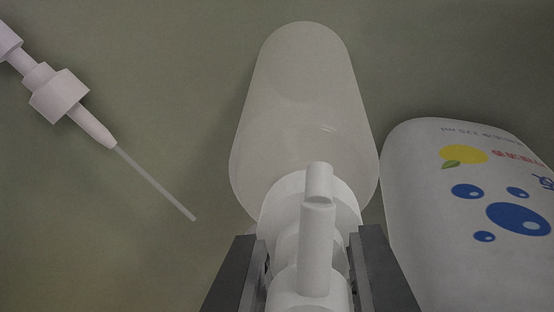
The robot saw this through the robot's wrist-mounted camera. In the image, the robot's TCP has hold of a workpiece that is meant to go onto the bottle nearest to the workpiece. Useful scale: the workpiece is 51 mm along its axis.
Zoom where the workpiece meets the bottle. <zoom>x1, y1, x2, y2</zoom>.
<zoom>160, 72, 400, 312</zoom>
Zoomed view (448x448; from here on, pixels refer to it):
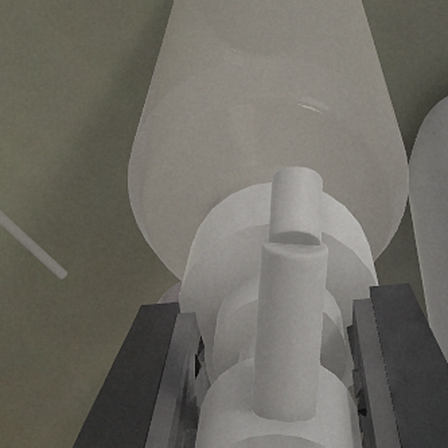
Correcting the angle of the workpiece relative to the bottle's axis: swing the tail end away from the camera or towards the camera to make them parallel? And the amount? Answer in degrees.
Away, 13°
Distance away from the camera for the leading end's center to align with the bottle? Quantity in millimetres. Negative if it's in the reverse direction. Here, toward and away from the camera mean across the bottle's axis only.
+1.7
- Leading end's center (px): (279, 267)
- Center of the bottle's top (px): (267, 230)
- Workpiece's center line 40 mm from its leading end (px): (281, 427)
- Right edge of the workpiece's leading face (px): (372, 267)
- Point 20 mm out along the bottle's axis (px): (267, 312)
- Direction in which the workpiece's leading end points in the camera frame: [0.06, -0.26, 0.96]
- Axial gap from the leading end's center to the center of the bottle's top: 12.1 mm
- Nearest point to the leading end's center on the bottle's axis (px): (267, 277)
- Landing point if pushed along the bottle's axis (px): (278, 220)
